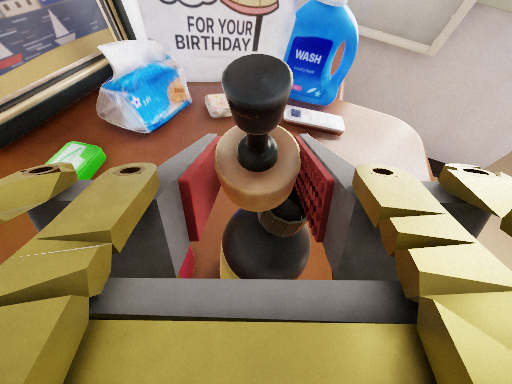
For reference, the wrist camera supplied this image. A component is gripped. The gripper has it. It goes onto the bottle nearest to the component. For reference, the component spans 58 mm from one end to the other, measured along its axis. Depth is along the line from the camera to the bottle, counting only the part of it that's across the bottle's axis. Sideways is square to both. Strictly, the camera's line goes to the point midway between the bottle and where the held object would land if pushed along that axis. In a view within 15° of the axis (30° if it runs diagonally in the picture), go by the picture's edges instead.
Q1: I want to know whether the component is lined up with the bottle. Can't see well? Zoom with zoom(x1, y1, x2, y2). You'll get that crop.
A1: zoom(100, 0, 360, 260)
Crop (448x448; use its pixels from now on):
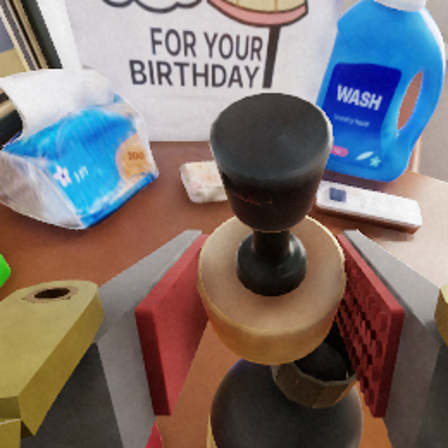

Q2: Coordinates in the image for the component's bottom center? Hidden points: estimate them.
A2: (271, 307)

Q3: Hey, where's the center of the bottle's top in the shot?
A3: (325, 343)

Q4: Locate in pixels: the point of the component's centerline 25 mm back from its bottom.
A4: (271, 258)

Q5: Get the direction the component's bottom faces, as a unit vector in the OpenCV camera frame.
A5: [0.01, 0.40, 0.92]

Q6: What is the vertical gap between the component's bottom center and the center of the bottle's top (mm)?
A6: 15

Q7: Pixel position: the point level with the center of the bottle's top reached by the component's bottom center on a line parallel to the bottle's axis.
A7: (264, 335)

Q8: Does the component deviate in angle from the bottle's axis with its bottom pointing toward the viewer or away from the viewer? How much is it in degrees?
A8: 13.9° away

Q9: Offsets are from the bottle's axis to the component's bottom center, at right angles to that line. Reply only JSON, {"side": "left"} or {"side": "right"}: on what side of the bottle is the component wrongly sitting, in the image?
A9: {"side": "left"}

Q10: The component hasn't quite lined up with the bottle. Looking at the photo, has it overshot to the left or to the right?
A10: It has overshot to the left.

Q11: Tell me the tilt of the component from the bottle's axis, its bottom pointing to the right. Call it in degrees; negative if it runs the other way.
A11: 4.7

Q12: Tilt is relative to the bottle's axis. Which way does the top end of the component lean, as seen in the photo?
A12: Left

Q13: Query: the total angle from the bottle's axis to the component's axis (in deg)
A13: 14.7
